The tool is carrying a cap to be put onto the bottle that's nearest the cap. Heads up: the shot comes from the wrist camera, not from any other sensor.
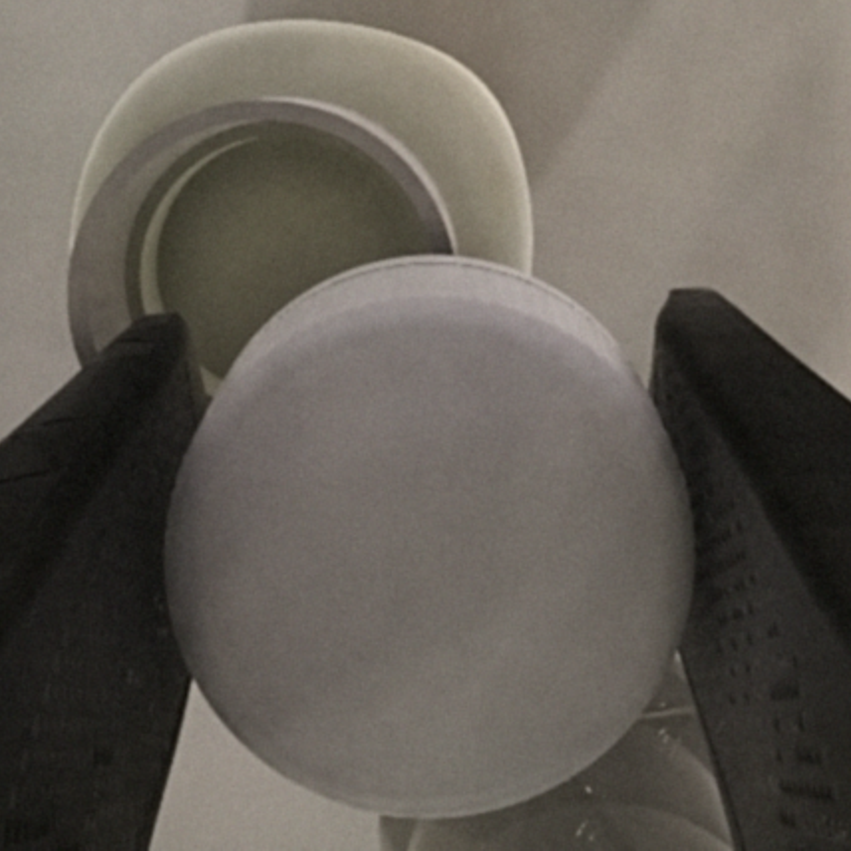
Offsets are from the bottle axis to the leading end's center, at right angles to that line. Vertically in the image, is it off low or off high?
Low
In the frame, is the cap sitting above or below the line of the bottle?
Below
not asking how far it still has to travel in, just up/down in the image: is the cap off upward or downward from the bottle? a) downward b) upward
a
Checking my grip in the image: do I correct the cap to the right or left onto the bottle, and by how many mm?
Left, 14.4 mm
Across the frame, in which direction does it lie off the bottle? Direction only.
right
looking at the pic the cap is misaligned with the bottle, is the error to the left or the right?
to the right
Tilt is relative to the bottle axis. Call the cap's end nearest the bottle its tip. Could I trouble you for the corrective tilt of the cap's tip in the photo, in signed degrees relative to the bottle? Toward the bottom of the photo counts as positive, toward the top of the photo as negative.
+4°
